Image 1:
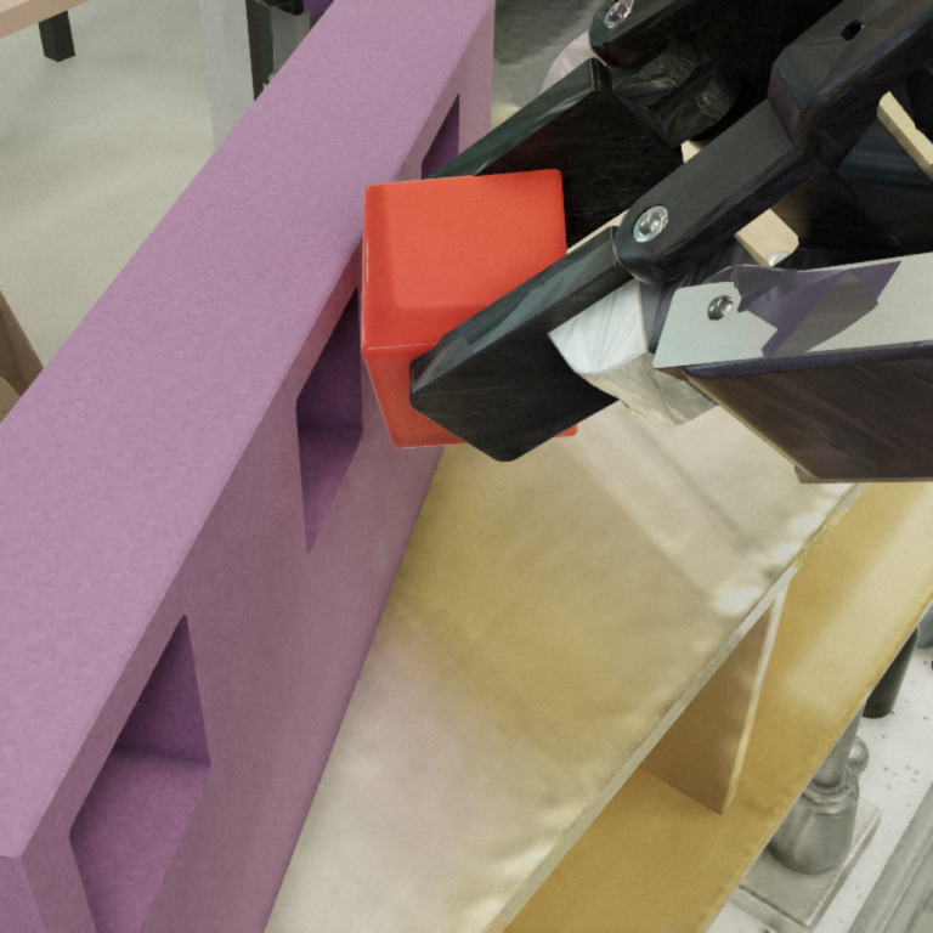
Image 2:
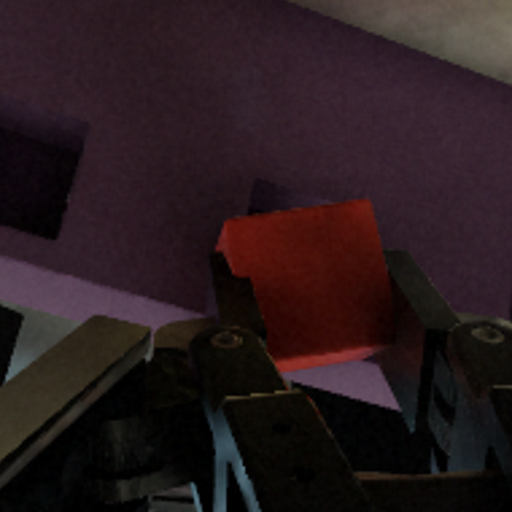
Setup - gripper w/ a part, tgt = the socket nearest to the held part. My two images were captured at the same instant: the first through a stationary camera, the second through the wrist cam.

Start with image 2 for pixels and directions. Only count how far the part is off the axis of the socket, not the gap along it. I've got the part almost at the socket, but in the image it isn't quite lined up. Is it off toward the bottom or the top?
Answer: bottom
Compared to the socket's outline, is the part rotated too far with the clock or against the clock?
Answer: against
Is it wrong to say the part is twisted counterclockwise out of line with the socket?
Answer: No
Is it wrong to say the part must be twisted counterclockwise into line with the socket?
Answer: Yes
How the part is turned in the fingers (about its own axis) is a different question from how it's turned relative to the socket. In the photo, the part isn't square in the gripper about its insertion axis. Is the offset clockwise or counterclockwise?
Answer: Counterclockwise
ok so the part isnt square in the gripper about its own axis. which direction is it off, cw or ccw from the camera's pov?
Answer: ccw
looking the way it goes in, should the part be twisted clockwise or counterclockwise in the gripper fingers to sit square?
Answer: clockwise
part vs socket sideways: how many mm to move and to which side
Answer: 7.8 mm, right
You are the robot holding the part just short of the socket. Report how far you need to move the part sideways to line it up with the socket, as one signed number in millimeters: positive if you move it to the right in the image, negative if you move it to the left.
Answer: +7.8 mm
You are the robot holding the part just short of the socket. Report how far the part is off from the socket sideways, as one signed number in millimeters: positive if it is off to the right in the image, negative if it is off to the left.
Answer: -7.8 mm
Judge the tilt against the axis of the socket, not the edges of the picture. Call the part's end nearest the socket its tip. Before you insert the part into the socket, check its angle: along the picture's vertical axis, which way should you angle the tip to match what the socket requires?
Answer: Down
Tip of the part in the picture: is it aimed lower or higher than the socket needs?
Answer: higher
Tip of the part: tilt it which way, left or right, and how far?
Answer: 13° to the left
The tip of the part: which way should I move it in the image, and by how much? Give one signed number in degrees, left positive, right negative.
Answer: 13°
